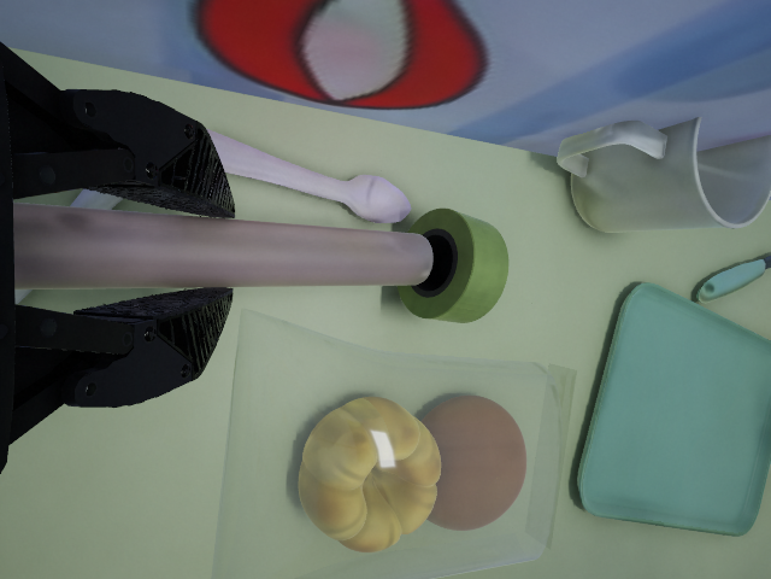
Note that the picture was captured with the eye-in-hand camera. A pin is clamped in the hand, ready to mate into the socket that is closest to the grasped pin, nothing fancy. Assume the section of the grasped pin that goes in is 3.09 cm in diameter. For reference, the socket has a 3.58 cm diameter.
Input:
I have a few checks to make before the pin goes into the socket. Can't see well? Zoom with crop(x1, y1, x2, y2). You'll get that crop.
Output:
crop(210, 130, 480, 400)
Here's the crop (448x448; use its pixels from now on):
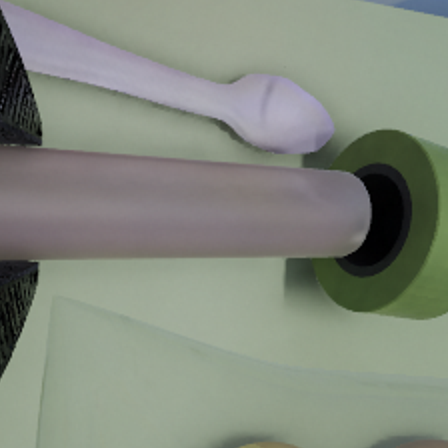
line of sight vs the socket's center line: 47.5°
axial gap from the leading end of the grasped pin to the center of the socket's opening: 13.5 mm
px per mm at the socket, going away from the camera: 1.8
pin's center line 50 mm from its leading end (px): [223, 210]
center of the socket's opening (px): [367, 219]
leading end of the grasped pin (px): [345, 214]
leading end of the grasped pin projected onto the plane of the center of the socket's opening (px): [372, 220]

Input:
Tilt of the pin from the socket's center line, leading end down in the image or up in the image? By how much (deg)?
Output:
up, 8.8°

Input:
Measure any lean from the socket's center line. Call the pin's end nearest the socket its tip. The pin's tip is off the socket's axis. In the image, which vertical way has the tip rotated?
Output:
Up
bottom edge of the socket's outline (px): [356, 267]

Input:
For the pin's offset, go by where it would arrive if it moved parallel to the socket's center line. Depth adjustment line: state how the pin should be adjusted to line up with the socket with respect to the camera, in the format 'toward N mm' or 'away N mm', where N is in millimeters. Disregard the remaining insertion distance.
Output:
away 2.8 mm

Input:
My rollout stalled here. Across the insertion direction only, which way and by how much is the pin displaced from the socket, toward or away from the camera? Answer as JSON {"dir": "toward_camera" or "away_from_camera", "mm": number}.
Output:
{"dir": "toward_camera", "mm": 2.8}
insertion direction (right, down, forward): [0.78, 0.13, 0.61]
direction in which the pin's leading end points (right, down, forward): [0.81, -0.01, 0.59]
